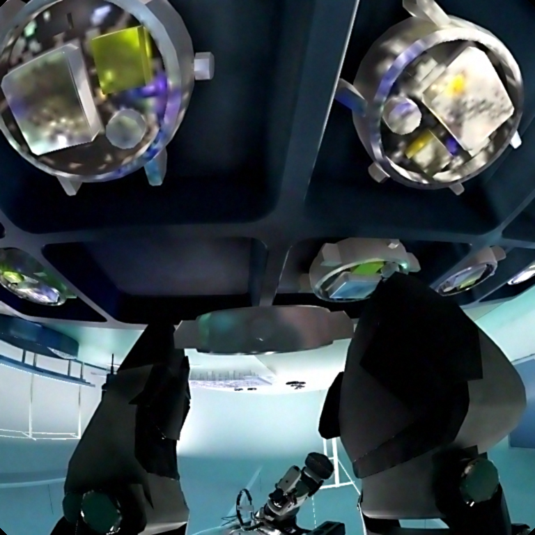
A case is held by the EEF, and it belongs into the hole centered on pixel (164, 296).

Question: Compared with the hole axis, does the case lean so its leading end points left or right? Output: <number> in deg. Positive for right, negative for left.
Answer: -3
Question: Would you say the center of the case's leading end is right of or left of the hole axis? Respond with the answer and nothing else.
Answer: Right
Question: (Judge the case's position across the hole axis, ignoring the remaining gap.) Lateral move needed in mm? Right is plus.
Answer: -29.1 mm
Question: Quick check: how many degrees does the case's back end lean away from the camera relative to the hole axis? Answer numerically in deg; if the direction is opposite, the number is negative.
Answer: 13
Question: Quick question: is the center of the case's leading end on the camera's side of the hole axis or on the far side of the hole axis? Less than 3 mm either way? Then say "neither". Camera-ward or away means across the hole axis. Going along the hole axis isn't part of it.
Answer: Camera's side
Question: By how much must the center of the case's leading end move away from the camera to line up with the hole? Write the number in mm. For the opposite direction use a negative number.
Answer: 13.5
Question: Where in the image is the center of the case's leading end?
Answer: [262, 313]
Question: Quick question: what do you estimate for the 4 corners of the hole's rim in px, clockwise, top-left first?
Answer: [34, 245], [270, 237], [254, 324], [120, 322]
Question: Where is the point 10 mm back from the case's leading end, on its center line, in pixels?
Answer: [265, 350]
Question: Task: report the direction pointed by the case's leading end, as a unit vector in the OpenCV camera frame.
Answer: [-0.06, -0.96, 0.27]
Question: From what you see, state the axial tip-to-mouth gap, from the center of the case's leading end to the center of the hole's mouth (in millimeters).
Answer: 9.4 mm
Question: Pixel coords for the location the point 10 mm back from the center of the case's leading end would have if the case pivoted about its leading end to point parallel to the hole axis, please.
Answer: [265, 349]
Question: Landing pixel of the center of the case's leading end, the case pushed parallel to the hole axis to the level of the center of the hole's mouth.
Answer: [260, 282]
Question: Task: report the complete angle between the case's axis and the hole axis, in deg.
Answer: 13°
